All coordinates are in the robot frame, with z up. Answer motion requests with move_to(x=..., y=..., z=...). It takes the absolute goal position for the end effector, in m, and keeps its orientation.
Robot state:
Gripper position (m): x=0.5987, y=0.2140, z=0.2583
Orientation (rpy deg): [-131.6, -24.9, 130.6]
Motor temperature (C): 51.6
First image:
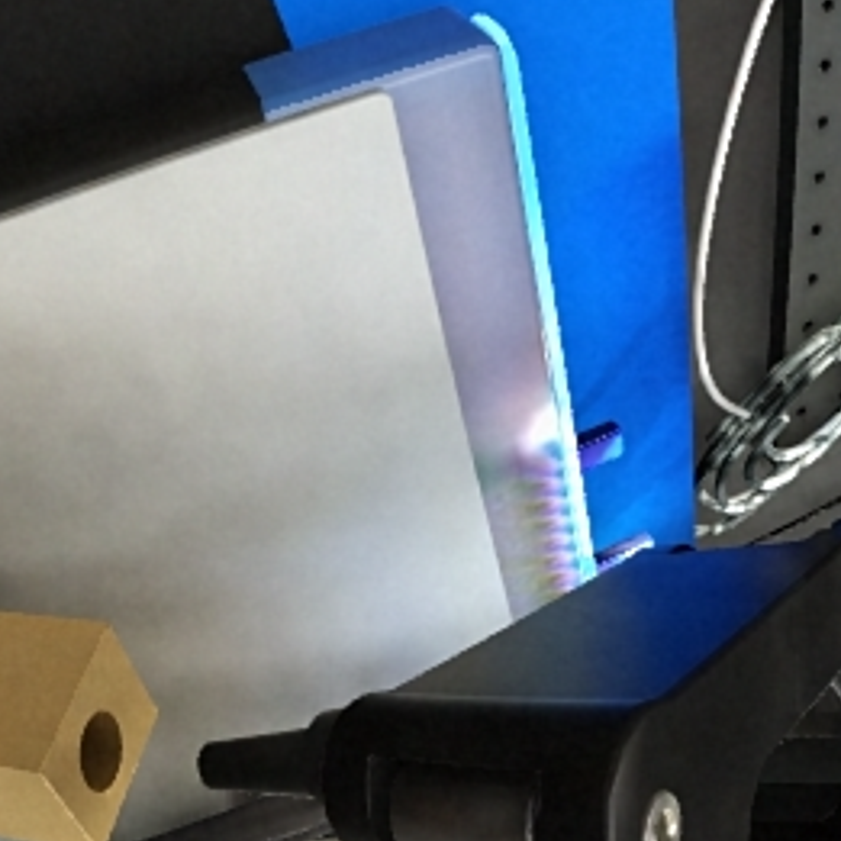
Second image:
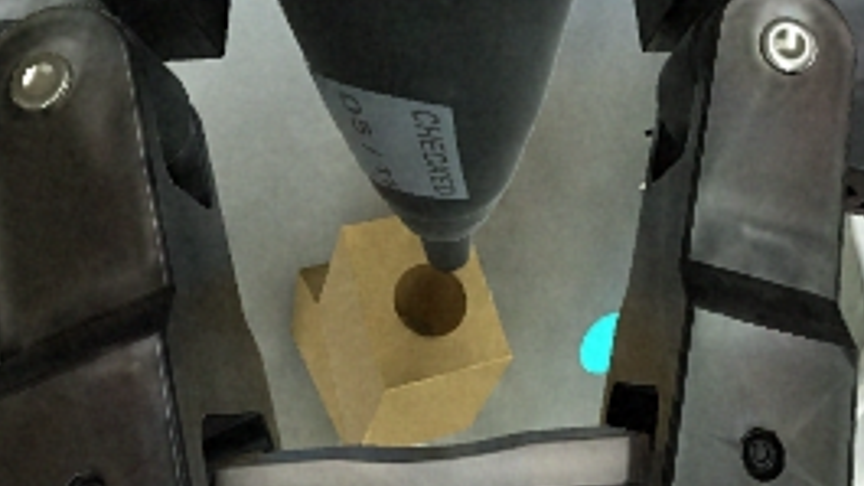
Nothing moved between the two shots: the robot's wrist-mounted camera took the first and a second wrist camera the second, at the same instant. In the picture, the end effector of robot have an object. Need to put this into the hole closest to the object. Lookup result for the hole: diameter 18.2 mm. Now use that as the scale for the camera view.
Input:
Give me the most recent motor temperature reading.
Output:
51.6 C

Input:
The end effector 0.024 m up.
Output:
move_to(x=0.5987, y=0.2140, z=0.2823)
